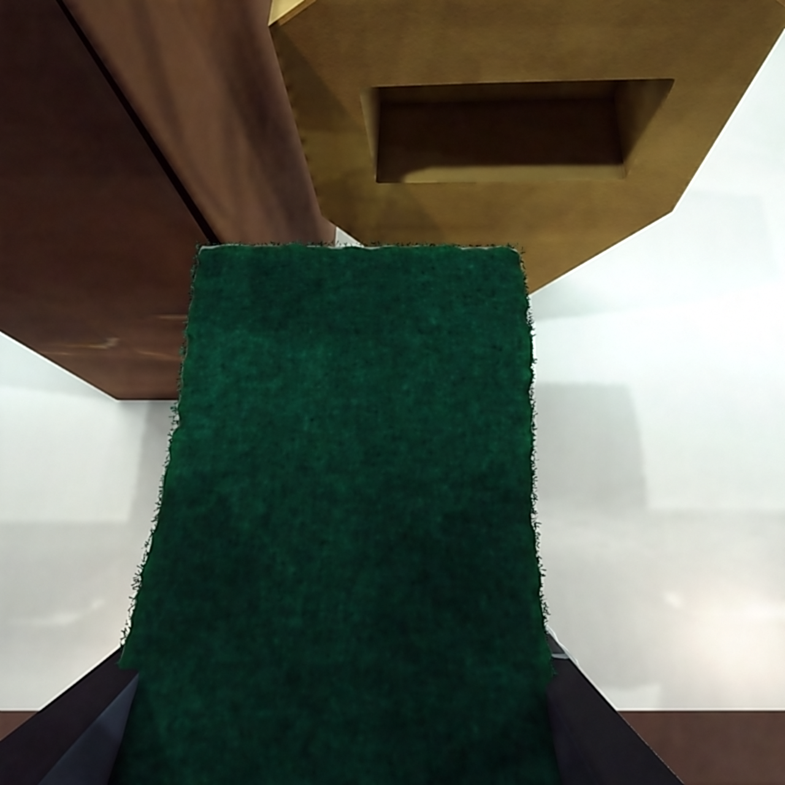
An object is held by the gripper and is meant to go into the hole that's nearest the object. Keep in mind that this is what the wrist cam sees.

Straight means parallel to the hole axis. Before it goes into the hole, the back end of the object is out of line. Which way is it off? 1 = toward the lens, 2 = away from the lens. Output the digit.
1
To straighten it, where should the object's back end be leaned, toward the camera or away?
It should be leaned away from the camera.
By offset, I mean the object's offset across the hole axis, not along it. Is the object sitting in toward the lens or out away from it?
out
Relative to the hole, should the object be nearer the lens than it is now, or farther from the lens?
Nearer
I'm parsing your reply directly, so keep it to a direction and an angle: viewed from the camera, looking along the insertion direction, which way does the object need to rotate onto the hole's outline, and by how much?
counterclockwise 3°
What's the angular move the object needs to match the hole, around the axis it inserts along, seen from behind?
3 degrees counterclockwise
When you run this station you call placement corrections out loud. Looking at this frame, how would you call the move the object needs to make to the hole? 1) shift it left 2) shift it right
2
